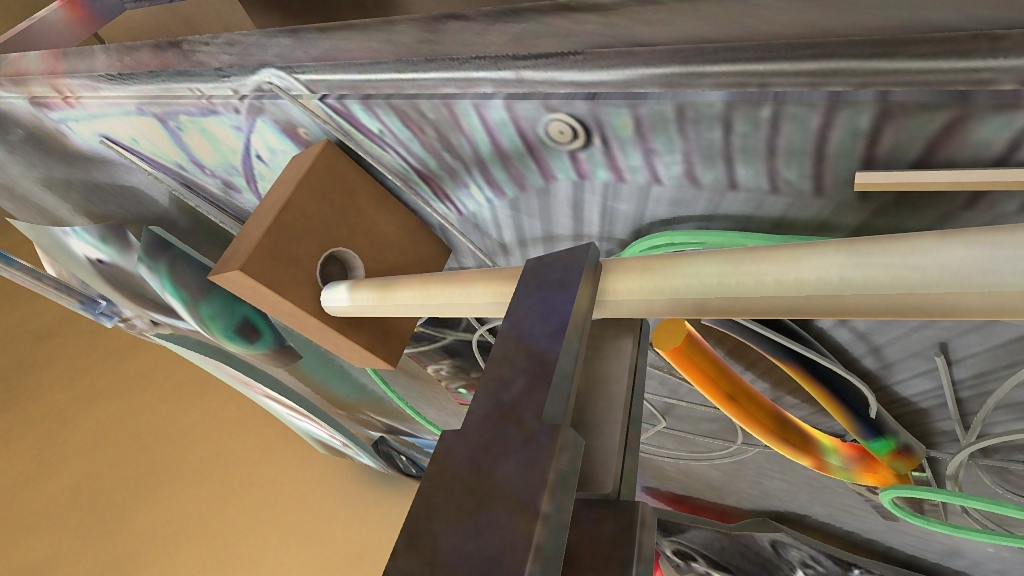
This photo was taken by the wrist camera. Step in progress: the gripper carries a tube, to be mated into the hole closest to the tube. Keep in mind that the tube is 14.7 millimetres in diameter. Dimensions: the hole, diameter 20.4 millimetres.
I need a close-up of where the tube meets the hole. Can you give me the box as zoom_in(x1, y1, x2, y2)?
zoom_in(260, 220, 410, 370)
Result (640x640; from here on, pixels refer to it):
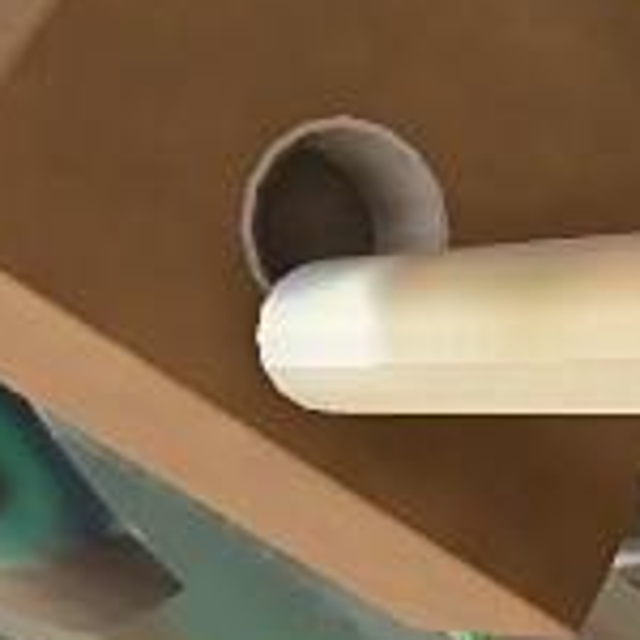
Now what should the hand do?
Move the tube 10.2 mm up in the image and 5.4 mm away from the camera. Then guide it straight in.
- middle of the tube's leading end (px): (325, 335)
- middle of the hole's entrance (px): (349, 228)
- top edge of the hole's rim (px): (333, 125)
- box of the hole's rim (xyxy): [252, 127, 439, 329]
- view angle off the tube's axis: 29°
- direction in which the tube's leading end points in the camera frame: [-0.74, 0.03, 0.67]
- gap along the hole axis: 2.2 mm
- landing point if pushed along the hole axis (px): (314, 336)
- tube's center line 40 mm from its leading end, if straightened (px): (557, 311)
